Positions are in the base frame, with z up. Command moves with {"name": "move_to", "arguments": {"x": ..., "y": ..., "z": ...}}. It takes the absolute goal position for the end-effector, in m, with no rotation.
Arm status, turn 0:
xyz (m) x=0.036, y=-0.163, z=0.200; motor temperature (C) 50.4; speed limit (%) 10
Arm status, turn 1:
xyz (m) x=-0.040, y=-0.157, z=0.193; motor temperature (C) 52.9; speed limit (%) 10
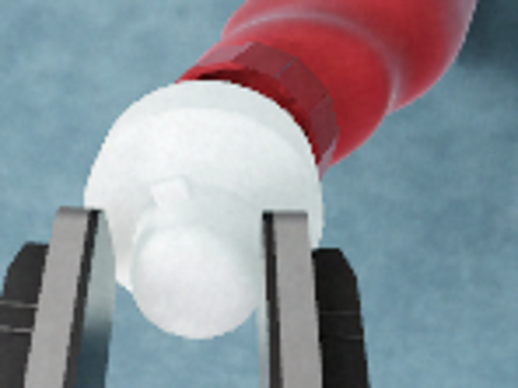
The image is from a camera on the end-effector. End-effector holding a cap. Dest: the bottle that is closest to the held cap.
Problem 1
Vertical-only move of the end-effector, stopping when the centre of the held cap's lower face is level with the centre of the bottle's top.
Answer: {"name": "move_to", "arguments": {"x": -0.040, "y": -0.157, "z": 0.181}}

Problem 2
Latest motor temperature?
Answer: 52.9 C

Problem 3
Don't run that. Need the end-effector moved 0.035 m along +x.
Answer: {"name": "move_to", "arguments": {"x": -0.005, "y": -0.157, "z": 0.193}}

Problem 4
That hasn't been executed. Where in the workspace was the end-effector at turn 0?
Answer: x=0.036, y=-0.163, z=0.200
